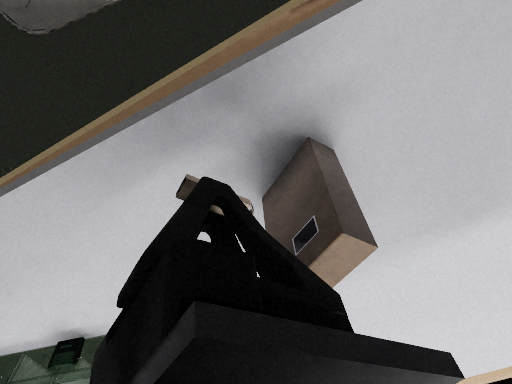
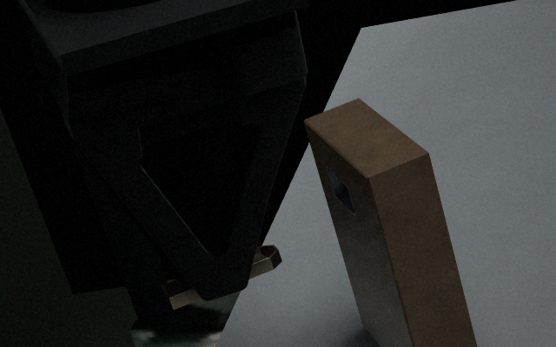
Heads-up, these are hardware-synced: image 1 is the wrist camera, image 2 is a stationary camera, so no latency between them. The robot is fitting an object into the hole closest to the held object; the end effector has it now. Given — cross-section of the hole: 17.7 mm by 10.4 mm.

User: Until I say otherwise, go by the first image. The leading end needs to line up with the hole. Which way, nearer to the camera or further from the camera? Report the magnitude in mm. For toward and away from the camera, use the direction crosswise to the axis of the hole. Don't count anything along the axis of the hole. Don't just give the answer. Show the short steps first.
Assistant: The first image: leading end at (251, 213), hole at (304, 235)
The second image: leading end at (278, 253), hole at (341, 191)
Let g be the gap along the axis, d the offset away from the first image's camera, and s the offset downward in the first image
s ≈ -0.4 mm
In the first image it looks 28.3 mm out along the axis: 0.86 g + 0.52 d = 28.3
In the second image it looks 10.3 mm across the axis (down is positive): 0.99 d - 0.17 s = 10.3
Solving: g = 26.7 mm, d = 10.3 mm
So: Nearer, 10.3 mm
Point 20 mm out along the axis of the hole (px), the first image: (270, 222)
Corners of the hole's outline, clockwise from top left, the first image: (313, 216), (317, 231), (296, 254), (293, 239)
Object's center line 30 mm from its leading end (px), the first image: (196, 191)
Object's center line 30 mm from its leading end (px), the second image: (189, 288)
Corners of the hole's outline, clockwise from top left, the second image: (327, 168), (347, 187), (355, 215), (335, 195)
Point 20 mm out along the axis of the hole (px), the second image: (284, 215)
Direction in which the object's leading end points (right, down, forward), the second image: [0.92, -0.36, 0.18]
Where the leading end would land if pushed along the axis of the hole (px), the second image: (354, 221)
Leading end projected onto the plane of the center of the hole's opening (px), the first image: (295, 231)
